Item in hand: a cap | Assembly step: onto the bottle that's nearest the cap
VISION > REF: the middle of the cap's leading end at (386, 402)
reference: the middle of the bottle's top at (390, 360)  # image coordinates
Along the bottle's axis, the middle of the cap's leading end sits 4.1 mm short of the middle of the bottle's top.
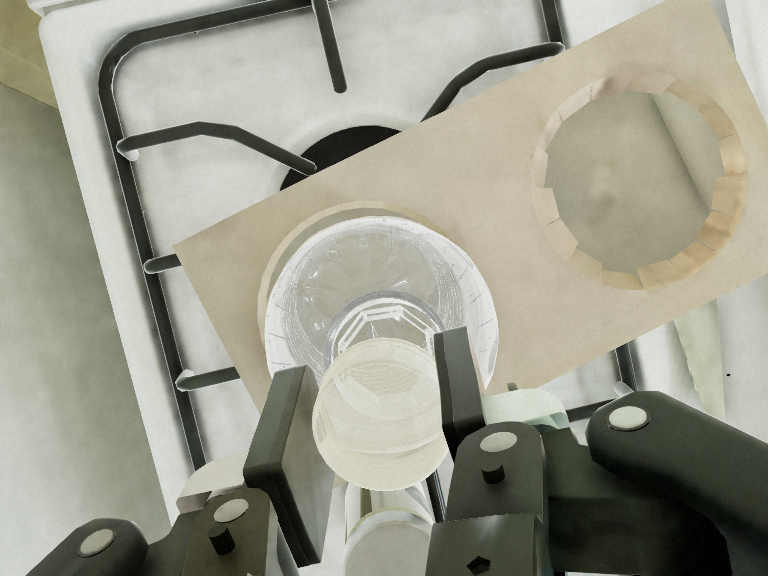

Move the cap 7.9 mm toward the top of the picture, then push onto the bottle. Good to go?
Not yet. Swing the cap's rear end 6° to the right and 9° toward the top of the picture, pivoting on its leading end. Then make that move, and slide it straight on.
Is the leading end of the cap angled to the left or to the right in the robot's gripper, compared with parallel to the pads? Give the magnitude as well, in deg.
0°
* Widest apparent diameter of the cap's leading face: 136 px
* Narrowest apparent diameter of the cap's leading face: 127 px
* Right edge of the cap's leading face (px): (454, 404)
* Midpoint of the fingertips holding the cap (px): (384, 385)
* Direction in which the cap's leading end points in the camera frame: [0.06, -0.21, 0.98]
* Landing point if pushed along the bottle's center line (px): (385, 398)
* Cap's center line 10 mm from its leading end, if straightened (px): (388, 413)
